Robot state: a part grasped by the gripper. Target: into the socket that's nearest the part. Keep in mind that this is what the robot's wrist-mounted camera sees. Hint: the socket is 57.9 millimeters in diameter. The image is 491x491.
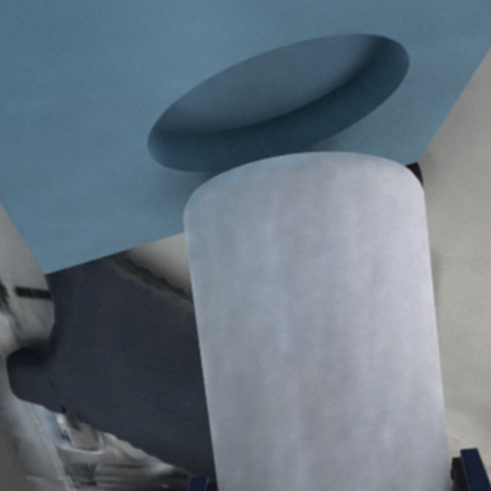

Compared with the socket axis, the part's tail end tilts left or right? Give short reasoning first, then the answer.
Leading end at (302, 193)
50 mm back along its center line: (326, 407)
If it were straight, that would be at (378, 396)
The difference has a component of 52.0 px left
At about 4.58 px/mm, that's 52.0 / 4.58 = 11.4 mm
Its tail end leans asin(11.4 / 50) = 13° that way, so its leading end points right
Final answer: Left
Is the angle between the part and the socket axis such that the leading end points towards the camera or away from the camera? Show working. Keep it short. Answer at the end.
If it were straight, the part would be seen about 74° from end-on
It's seen about 69° from end-on
Its tail end leans 74 - 69 = 5° towards the camera, so its leading end points away from the camera
Final answer: Away
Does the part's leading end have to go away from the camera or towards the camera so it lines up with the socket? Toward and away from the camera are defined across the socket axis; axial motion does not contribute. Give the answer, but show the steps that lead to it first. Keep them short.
Leading end at (302, 193), socket at (281, 110)
Gap along the axis ≈ 11.7 mm
Pushed straight in, it lands at (285, 148)
Its miss has a component of 37.9 px away from the camera
Scale that way ≈ 1.57 px/mm
Offset = 37.9 / 1.57 = 24.1 mm
Final answer: Towards
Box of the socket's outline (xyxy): [148, 33, 409, 172]
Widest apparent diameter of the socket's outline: 277 px
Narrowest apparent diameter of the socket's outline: 104 px
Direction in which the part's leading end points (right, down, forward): [-0.11, -0.94, 0.32]
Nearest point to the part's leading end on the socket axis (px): (299, 159)
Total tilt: 14°
